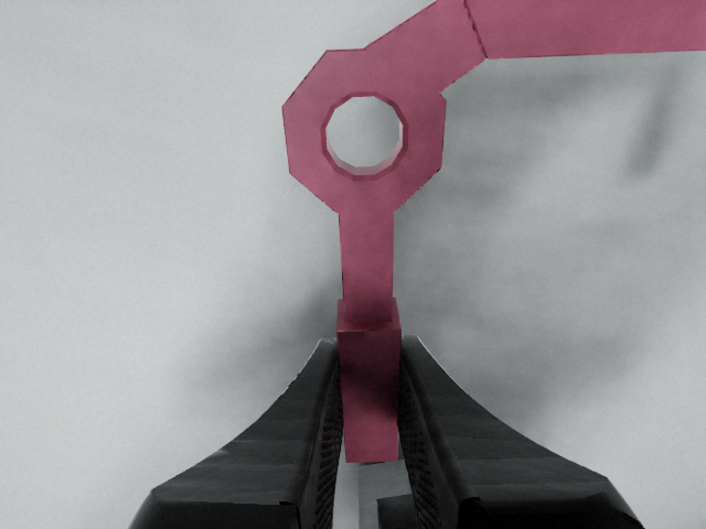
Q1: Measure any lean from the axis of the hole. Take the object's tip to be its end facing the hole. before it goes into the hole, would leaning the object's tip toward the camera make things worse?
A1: no
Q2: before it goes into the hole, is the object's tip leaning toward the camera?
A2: no
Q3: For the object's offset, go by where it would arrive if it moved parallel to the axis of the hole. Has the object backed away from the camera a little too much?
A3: Yes
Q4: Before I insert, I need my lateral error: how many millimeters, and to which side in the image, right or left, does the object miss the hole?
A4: 6.0 mm, left
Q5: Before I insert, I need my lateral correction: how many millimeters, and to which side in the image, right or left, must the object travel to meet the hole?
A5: 6.0 mm, right
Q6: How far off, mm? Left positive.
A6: 6.0 mm
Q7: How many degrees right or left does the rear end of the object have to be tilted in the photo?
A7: 7° left.
